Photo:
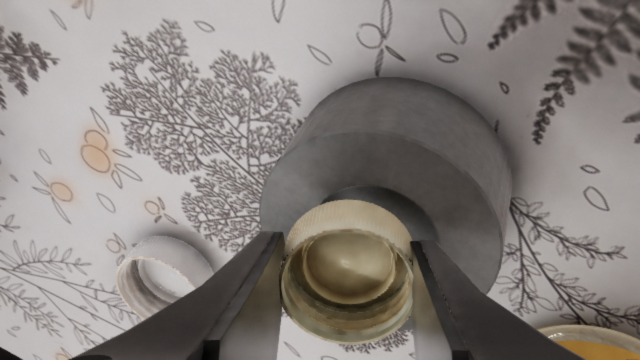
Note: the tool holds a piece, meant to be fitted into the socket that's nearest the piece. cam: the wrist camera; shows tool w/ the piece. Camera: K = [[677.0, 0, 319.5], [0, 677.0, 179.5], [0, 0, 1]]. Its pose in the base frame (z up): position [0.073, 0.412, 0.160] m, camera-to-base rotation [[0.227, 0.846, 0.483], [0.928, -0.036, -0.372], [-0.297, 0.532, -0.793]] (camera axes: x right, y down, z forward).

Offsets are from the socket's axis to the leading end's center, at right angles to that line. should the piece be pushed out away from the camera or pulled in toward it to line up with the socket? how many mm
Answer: pushed out away from the camera, 4.1 mm
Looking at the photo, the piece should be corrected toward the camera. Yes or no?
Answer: No
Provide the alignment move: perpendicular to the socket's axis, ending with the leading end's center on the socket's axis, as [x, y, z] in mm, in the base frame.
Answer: [5.6, 1.6, 0.0]
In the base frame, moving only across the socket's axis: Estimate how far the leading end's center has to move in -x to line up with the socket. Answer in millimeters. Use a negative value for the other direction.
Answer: -5.6
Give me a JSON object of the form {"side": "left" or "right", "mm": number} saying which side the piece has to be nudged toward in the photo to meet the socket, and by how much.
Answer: {"side": "right", "mm": 4.1}
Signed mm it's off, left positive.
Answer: 4.1 mm
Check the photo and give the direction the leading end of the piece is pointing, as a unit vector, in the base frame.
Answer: [0.07, -0.25, -0.97]
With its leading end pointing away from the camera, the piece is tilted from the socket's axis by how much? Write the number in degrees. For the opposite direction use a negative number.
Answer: 11
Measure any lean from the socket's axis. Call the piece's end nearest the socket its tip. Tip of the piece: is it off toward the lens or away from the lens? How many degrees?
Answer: Away from the lens, 11°
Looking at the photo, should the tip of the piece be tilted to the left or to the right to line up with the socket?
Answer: To the right.
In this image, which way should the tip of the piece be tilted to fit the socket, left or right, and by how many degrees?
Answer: Right, 11 degrees
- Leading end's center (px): (349,255)
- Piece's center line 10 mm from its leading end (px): (348,280)
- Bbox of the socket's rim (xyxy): [312, 185, 439, 289]
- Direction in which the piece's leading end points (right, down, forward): [0.07, -0.45, 0.89]
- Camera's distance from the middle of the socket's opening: 17.1 cm
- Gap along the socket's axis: 13.7 mm
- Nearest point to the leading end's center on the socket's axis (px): (360,274)
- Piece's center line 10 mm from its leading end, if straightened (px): (337,283)
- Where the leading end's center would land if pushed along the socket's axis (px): (363,221)
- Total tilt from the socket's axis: 15°
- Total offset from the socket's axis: 5.8 mm
